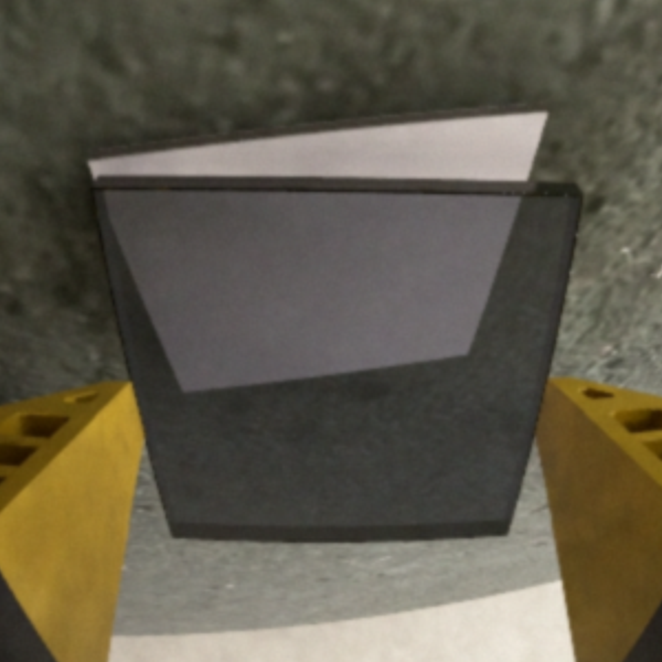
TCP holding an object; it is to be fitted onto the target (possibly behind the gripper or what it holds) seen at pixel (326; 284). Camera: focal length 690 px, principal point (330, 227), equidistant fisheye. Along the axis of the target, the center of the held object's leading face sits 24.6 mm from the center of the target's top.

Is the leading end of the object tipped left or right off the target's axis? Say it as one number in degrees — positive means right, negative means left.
6.0

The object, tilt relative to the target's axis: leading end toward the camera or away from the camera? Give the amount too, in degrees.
24.4 degrees away

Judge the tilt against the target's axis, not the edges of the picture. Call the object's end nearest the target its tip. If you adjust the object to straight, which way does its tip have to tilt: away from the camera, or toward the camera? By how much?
Toward the camera, 24.4 degrees

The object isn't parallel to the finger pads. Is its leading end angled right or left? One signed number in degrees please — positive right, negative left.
0.1

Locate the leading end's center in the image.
(339, 387)

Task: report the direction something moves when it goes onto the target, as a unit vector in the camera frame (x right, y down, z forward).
[-0.15, -0.78, 0.60]

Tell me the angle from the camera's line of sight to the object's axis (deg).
42.0

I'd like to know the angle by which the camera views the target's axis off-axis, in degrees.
57.4

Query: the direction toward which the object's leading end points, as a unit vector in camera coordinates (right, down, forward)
[0.00, -0.48, 0.88]

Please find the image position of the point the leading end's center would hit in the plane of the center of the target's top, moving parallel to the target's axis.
(322, 284)

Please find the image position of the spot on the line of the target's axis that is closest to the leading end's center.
(344, 387)
